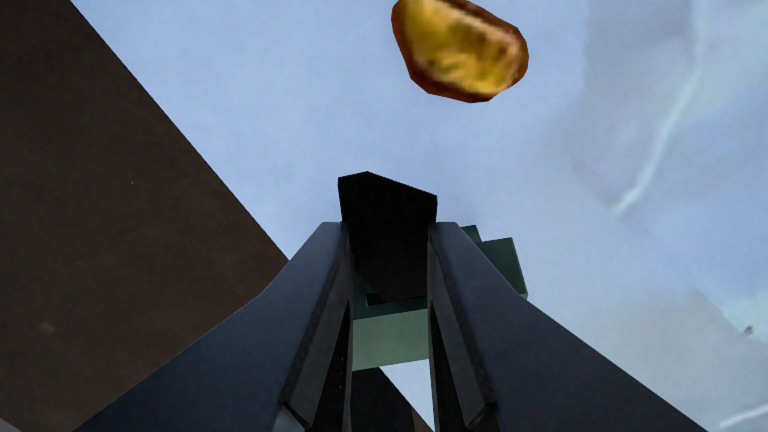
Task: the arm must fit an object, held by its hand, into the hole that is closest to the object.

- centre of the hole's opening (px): (406, 293)
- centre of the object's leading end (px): (400, 298)
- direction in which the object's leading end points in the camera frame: [0.15, 0.63, 0.76]
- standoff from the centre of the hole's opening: 3.0 mm
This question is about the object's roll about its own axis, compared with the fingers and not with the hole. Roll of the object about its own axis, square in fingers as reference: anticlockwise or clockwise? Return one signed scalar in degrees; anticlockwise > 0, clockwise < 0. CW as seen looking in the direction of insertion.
0
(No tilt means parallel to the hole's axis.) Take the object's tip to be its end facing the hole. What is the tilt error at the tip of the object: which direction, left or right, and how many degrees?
Right, 4°
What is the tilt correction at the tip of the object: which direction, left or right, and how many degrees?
Left, 4°
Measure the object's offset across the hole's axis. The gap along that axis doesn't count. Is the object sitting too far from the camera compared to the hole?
No
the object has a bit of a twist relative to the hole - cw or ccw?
cw
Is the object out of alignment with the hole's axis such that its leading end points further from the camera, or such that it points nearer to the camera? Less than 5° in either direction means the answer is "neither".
nearer
